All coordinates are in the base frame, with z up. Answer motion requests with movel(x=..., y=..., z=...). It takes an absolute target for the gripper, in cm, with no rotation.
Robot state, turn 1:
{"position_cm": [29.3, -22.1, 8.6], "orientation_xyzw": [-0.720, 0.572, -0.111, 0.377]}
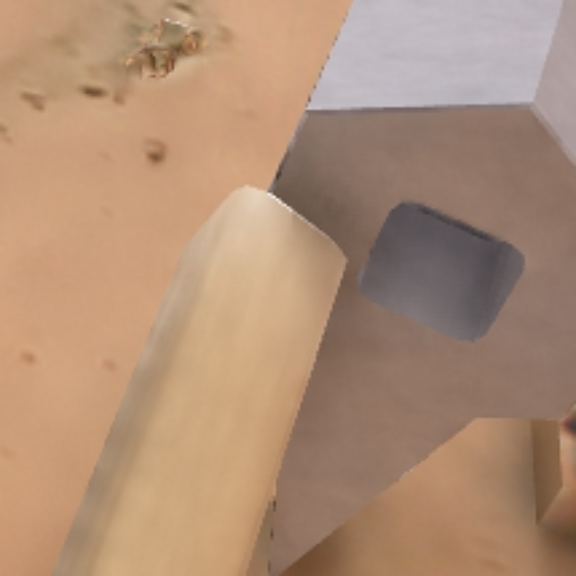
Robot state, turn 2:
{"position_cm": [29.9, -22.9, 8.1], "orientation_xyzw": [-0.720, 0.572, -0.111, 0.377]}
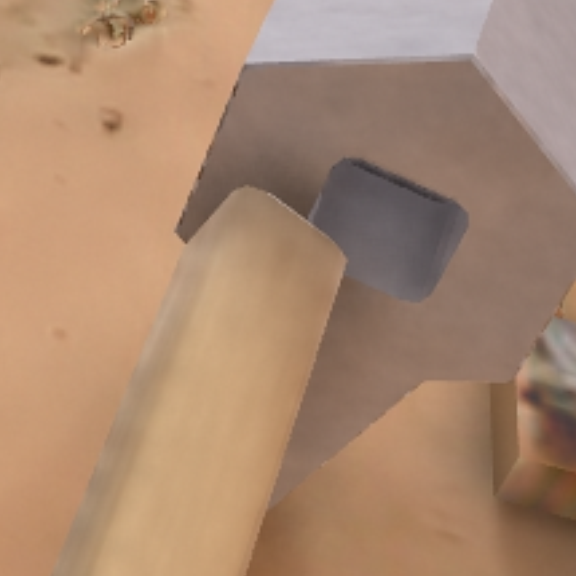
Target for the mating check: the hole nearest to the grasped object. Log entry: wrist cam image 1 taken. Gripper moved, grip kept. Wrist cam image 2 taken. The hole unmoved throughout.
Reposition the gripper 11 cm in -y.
movel(x=29.9, y=-33.9, z=8.1)
